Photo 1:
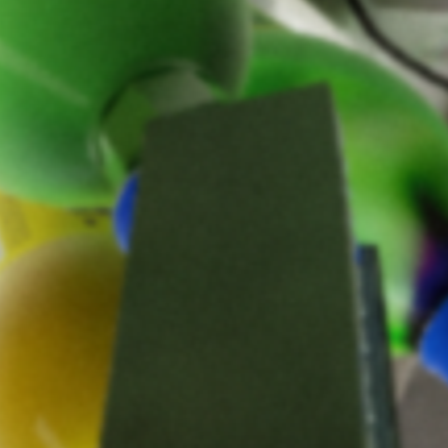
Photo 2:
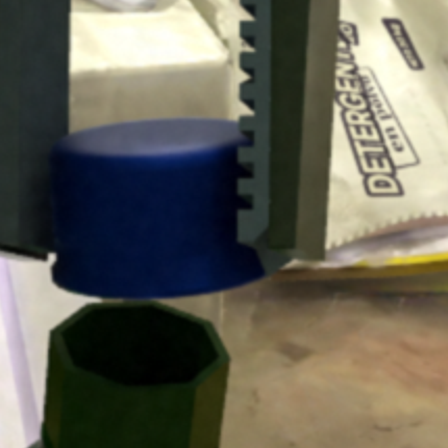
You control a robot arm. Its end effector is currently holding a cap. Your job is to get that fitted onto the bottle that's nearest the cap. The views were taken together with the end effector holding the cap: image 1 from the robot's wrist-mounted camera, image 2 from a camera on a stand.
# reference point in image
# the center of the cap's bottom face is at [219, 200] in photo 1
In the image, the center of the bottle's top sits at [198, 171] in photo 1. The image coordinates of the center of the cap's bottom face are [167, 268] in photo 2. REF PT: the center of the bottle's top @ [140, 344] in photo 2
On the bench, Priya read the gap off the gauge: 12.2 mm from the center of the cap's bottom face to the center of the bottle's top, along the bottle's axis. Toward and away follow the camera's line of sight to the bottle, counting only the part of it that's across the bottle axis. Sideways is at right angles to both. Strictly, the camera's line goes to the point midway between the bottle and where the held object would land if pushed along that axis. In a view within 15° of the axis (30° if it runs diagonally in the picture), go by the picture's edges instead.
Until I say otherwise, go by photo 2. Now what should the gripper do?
Tilt the cap's tail end 10 deg to the right and 14 deg nearer to the camera, pivoting on its leading end. Shift the cap 2.6 mm to the left and 0.6 mm nearer to the camera. Then guide it straight on.
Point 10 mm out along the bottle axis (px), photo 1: [225, 200]
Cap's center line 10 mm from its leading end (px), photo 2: [162, 197]
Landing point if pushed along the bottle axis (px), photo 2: [159, 343]
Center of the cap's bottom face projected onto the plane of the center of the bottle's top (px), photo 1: [187, 164]
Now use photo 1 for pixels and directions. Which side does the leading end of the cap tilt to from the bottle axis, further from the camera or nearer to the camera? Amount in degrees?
Nearer, 10 deg
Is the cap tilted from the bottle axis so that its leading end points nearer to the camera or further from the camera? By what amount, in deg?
Nearer, 10 deg
